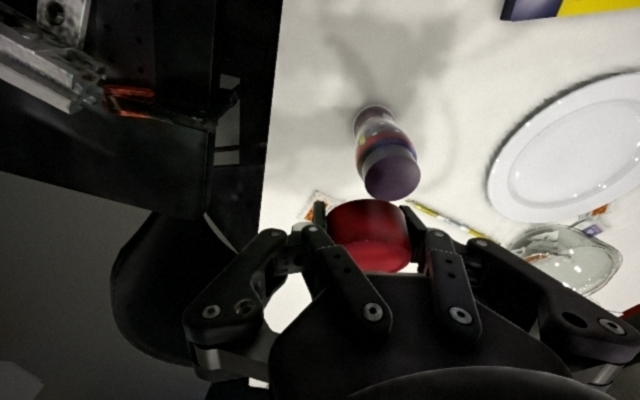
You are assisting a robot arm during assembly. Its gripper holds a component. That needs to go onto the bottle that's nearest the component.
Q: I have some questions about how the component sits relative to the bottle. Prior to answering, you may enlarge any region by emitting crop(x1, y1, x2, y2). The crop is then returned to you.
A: crop(260, 140, 460, 340)
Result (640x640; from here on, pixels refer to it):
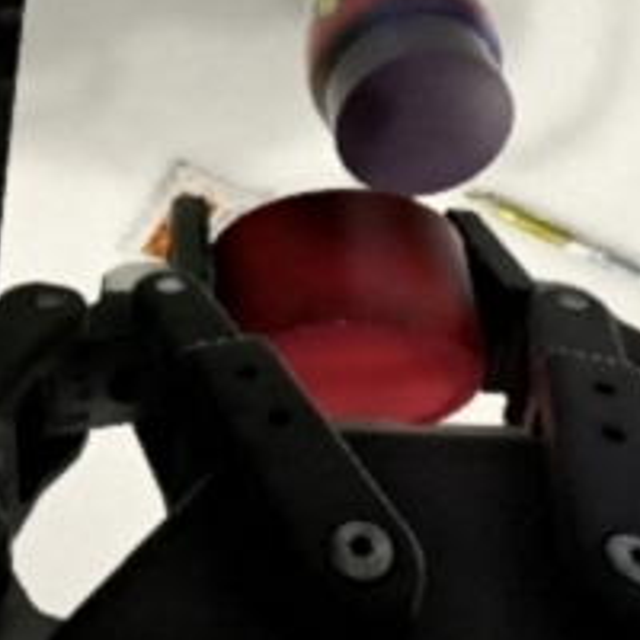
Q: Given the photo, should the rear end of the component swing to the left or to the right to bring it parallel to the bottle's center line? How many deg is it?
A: Right, 5 degrees
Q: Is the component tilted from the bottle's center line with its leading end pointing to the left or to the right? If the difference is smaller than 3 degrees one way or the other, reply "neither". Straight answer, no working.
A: Right
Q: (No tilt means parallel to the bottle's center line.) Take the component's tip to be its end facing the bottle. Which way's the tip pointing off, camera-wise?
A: Toward the camera.
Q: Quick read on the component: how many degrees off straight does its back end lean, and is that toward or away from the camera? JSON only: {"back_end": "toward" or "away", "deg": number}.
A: {"back_end": "away", "deg": 11}
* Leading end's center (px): (330, 267)
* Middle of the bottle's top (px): (423, 129)
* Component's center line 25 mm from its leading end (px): (339, 379)
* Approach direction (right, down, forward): [0.03, -0.62, 0.79]
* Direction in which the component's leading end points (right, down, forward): [0.05, -0.77, 0.64]
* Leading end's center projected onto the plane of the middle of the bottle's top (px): (312, 154)
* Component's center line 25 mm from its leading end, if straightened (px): (345, 363)
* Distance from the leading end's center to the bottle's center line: 26.8 mm
